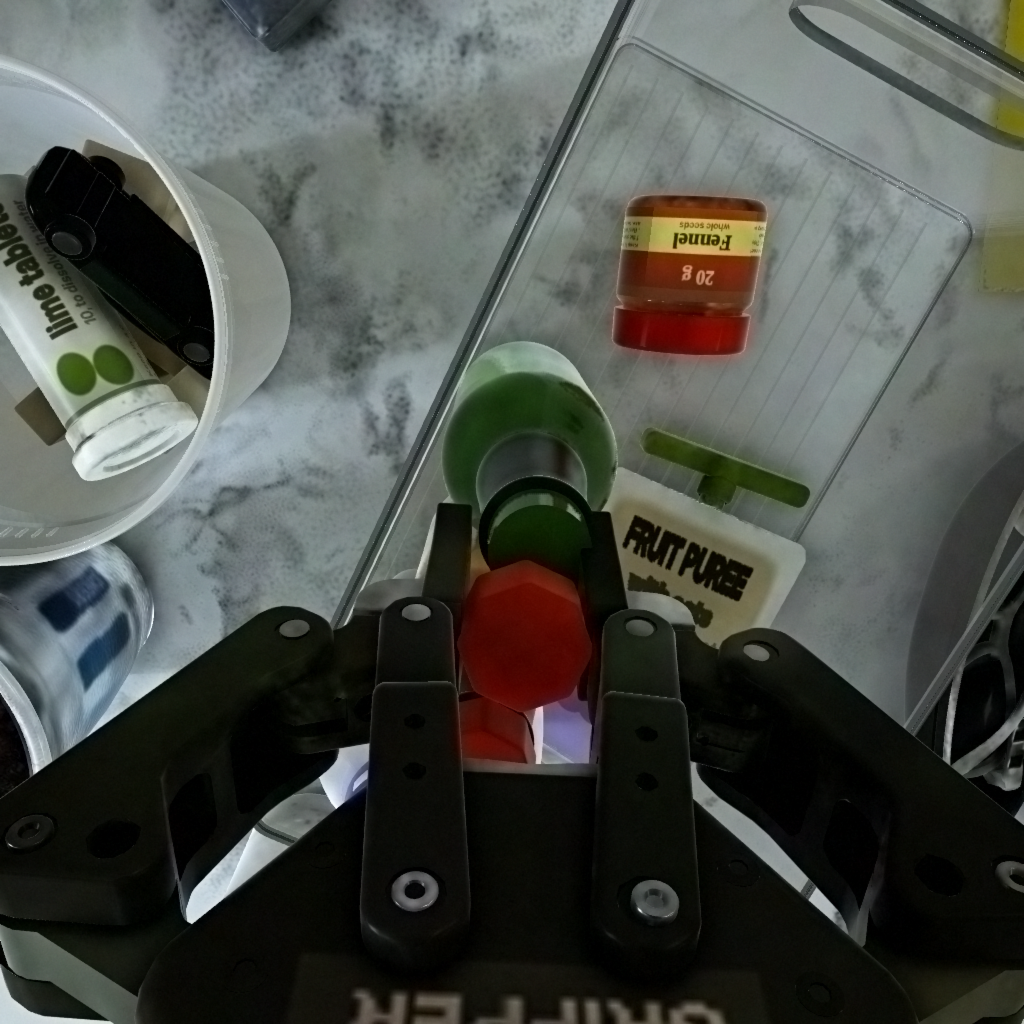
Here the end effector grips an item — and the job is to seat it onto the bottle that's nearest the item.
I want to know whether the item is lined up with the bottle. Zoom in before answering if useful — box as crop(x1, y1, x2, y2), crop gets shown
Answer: crop(350, 470, 730, 850)
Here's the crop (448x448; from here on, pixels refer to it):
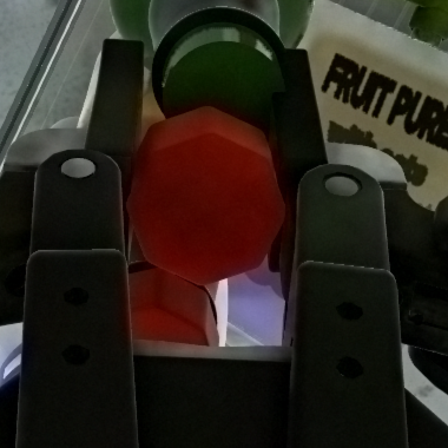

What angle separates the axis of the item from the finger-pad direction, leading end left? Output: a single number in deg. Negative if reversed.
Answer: 0

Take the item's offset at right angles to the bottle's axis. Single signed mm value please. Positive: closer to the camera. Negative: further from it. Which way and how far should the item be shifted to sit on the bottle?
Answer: 11.4

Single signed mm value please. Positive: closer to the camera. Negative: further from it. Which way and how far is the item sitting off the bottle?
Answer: -11.4

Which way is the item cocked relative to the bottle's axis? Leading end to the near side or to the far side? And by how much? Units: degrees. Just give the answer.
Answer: far side, 4 degrees

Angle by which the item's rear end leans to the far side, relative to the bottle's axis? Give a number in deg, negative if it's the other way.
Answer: -4

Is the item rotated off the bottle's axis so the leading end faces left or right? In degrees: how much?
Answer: left, 1 degree
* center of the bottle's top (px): [224, 101]
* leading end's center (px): [203, 181]
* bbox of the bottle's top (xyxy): [162, 40, 286, 159]
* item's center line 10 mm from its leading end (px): [205, 201]
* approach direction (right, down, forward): [-0.01, -0.26, 0.97]
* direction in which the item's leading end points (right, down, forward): [-0.02, -0.18, 0.98]
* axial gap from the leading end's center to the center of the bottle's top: 5.3 mm
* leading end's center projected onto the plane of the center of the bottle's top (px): [202, 169]
